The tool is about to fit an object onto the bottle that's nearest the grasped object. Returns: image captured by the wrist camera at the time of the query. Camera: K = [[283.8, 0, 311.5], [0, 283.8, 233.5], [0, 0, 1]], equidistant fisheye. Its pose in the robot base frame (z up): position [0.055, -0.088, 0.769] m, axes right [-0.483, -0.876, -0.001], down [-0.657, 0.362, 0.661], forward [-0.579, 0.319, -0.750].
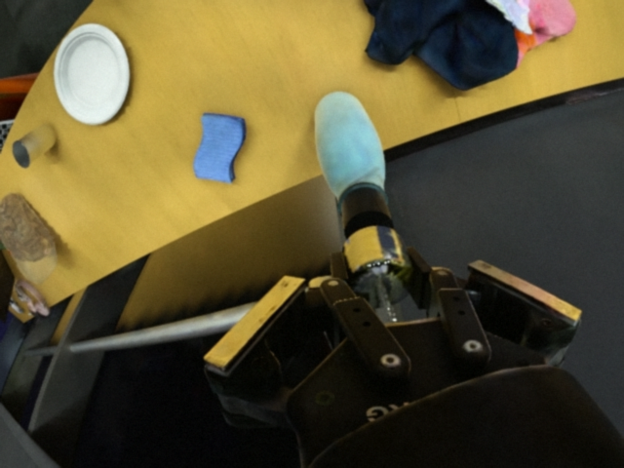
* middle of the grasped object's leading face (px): [373, 251]
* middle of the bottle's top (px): [369, 230]
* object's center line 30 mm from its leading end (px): [381, 288]
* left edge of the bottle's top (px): [344, 236]
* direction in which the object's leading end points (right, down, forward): [0.02, -0.61, 0.79]
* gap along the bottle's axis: 21.3 mm
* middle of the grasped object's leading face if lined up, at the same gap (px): [374, 253]
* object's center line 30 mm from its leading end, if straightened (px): [381, 290]
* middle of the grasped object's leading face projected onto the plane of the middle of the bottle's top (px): [368, 228]
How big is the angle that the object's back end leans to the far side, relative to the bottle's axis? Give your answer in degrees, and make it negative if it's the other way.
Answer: -4
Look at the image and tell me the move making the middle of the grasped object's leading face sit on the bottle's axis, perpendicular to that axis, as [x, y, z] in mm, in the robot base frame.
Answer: [-2.0, 0.1, 0.0]
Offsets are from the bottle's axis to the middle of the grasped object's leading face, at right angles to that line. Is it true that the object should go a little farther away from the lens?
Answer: Yes
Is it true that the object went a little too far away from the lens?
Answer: No
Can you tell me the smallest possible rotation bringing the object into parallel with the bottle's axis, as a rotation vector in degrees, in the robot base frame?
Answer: [-1, -4, 0]
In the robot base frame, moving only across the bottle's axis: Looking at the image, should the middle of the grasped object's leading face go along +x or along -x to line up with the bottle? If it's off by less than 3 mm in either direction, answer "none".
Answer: none
